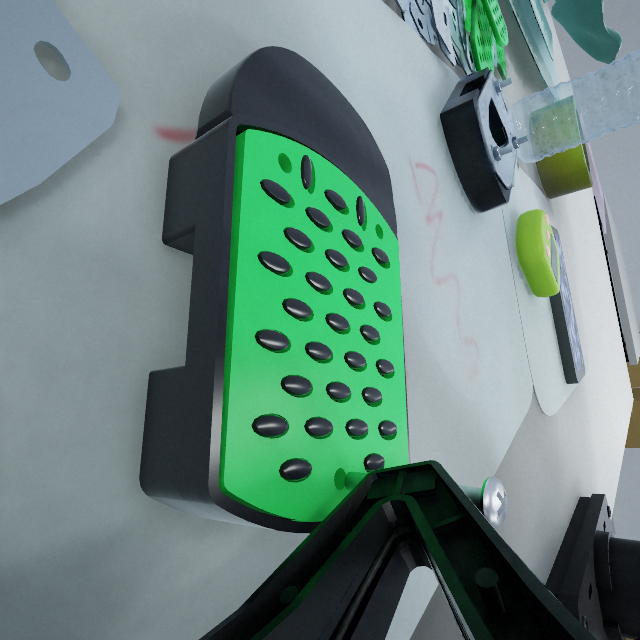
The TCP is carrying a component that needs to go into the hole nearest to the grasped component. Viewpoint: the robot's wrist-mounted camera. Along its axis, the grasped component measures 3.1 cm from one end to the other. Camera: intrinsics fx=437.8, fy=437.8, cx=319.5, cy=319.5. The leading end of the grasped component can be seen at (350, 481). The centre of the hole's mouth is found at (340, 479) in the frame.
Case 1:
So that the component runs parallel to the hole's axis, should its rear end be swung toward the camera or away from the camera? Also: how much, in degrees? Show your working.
Leading end at (350, 481)
30 mm back along its center line: (496, 502)
If it were straight, that would be at (501, 491)
The difference has a component of 4.8 px toward the camera
At about 1.91 px/mm, that's 4.8 / 1.91 = 2.5 mm
Its rear end leans asin(2.5 / 30) = 5° that way, so its leading end points away from the camera
Answer: away, 5°
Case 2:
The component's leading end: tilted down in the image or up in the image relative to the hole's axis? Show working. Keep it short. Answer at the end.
Leading end at (350, 481)
30 mm back along its center line: (496, 502)
If it were straight, that would be at (501, 491)
The difference has a component of 11.4 px down in the image
At about 6.65 px/mm, that's 11.4 / 6.65 = 1.7 mm
Its rear end leans asin(1.7 / 30) = 3° that way, so its leading end points up in the image
Answer: up
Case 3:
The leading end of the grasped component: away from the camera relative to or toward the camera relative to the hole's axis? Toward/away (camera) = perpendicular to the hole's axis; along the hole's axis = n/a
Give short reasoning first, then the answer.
Leading end at (350, 481), hole at (340, 479)
Gap along the axis ≈ 1.0 mm
Pushed straight in, it lands at (346, 480)
Its miss has a component of 6.0 px away from the camera
Scale that way ≈ 2.79 px/mm
Offset = 6.0 / 2.79 = 2.2 mm
Answer: away
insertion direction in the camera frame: [-0.79, 0.16, 0.59]
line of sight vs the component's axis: 51°
